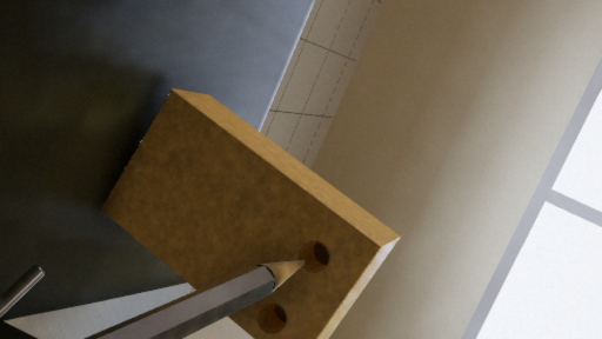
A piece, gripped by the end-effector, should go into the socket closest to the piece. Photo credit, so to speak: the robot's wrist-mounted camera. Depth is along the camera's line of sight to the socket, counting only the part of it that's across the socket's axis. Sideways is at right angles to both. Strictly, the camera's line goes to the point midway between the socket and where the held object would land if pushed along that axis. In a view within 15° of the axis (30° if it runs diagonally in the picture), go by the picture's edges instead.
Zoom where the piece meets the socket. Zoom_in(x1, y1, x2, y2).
zoom_in(200, 199, 340, 339)
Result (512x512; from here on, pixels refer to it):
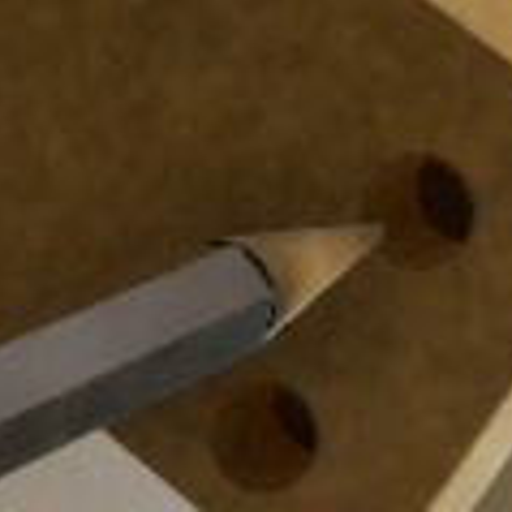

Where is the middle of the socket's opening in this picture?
(415, 211)

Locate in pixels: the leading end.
(378, 230)

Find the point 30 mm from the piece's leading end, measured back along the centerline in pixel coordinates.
(75, 370)

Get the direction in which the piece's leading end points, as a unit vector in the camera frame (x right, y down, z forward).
[0.54, -0.14, 0.83]

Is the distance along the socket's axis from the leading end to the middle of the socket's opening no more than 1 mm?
No

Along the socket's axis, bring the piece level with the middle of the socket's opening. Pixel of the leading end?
(415, 214)

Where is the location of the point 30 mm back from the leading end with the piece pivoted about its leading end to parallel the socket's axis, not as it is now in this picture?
(189, 311)

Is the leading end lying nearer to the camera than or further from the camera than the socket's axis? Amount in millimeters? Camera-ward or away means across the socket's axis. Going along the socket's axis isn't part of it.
Further, 0.1 mm

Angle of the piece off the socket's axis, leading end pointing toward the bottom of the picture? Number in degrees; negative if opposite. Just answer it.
-1

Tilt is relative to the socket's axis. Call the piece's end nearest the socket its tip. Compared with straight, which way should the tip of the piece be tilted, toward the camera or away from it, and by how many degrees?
Away from the camera, 16°
